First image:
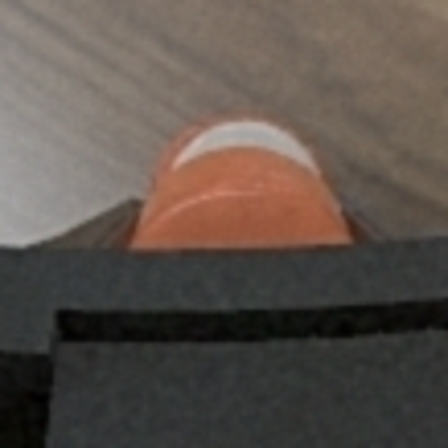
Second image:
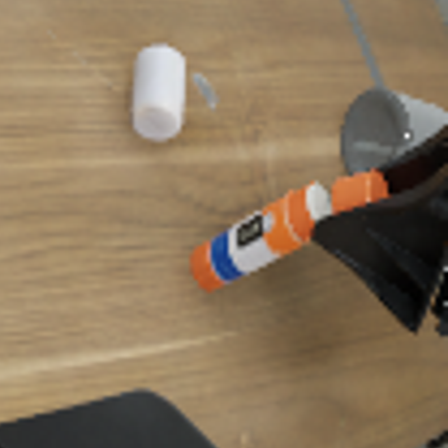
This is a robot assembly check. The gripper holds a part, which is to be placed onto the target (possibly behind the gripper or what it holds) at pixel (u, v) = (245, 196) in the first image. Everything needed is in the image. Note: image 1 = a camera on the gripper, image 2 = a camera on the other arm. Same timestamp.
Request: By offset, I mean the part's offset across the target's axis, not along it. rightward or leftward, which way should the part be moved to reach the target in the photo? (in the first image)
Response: rightward
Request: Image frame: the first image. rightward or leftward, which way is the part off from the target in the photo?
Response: leftward
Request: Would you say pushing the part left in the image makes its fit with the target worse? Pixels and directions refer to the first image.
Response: Yes
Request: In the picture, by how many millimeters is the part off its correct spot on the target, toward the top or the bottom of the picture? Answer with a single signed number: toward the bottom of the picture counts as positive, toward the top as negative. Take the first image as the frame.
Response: +7 mm
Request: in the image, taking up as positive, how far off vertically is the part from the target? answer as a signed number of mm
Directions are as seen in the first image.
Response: -7 mm
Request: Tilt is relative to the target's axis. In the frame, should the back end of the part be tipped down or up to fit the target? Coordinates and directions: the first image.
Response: up
